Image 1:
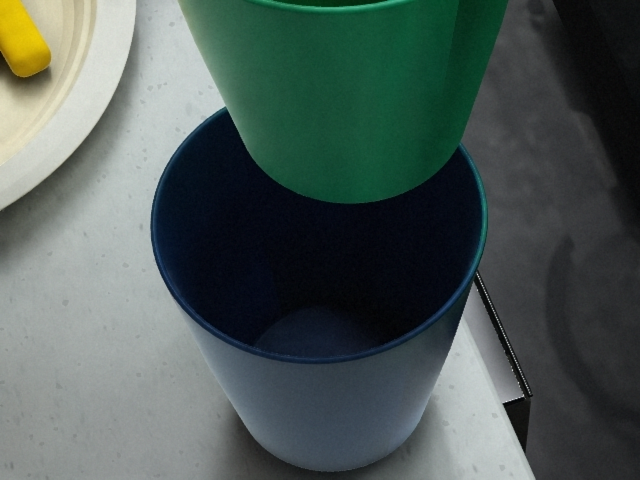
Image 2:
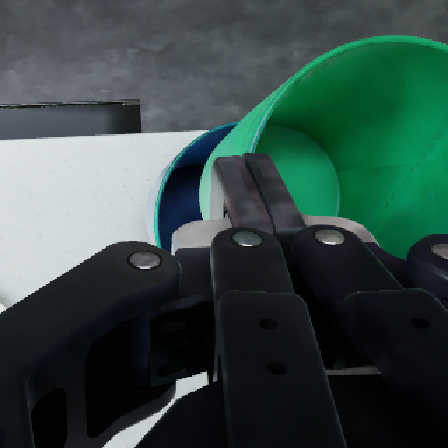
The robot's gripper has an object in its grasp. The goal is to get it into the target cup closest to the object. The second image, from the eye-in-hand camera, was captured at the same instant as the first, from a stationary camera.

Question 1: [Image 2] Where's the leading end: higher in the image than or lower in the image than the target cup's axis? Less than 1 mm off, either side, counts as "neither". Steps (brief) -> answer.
Leading end at x=270, y=195, target cup at x=253, y=221
Gap along the axis ≈ 30.5 mm
Pushed straight in, it lands at x=240, y=194
Its miss has a component of 26.2 px up in the image
Scale that way ≈ 2.59 px/mm
Offset = 26.2 / 2.59 = 10.1 mm
=> Higher
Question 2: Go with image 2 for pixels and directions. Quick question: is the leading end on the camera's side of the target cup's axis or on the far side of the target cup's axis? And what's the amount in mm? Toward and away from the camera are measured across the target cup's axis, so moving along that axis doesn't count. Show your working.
Image 2: leading end at x=270, y=195, target cup at x=253, y=221
Image 1: leading end at x=352, y=109, target cup at x=318, y=214
Let g be the gap along the axis, d the offset away from image 2's camera, and s the offset downward in image 2
s ≈ -10.1 mm
In image 2 it looks 4.5 mm out along the axis: 0.35 g + 0.94 d + 0.05 s = 4.5
In image 1 it looks 22.8 mm out along the axis: 0.55 g - 0.83 d - 0.09 s = 22.8
Solving: g = 30.6 mm, d = -6.1 mm
=> 6.1 mm to the camera's side
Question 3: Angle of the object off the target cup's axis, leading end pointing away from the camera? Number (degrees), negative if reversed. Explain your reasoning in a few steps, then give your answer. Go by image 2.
If it were straight, the object would be seen about 22° from end-on
It's seen about 21° from end-on
Its back end leans 22 - 21 = 1° towards the camera, so its leading end points away from the camera
=> 1
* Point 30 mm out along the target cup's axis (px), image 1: x=312, y=140
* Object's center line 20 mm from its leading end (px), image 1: x=349, y=54
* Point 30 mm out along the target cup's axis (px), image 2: x=284, y=226
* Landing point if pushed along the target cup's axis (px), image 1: x=356, y=185
